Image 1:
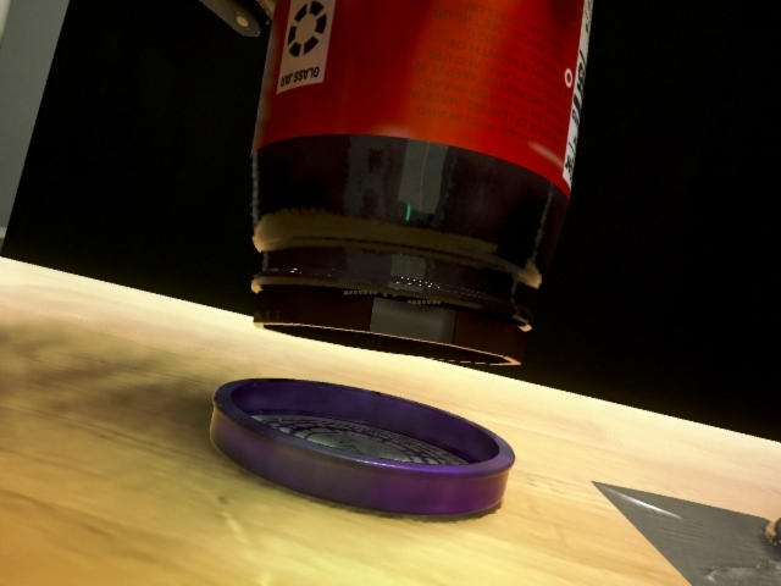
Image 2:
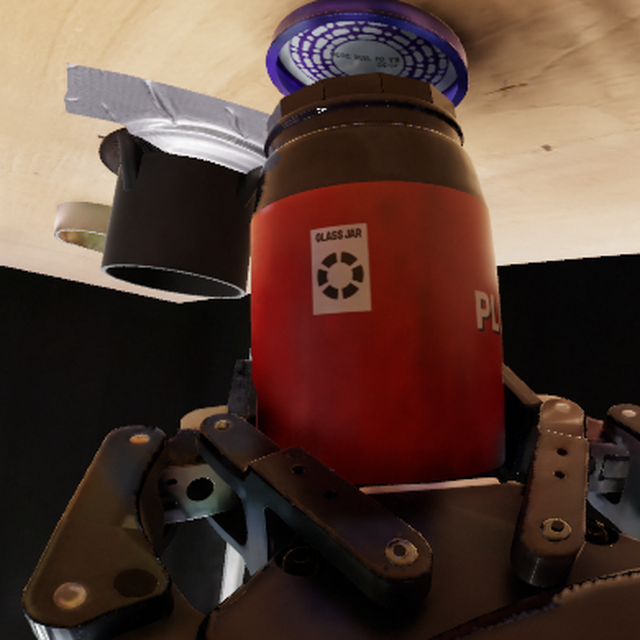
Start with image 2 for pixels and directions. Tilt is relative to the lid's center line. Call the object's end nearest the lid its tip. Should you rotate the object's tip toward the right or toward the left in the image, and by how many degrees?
Toward the right, 10°
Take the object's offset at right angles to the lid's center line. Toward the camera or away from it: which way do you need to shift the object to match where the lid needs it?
Toward
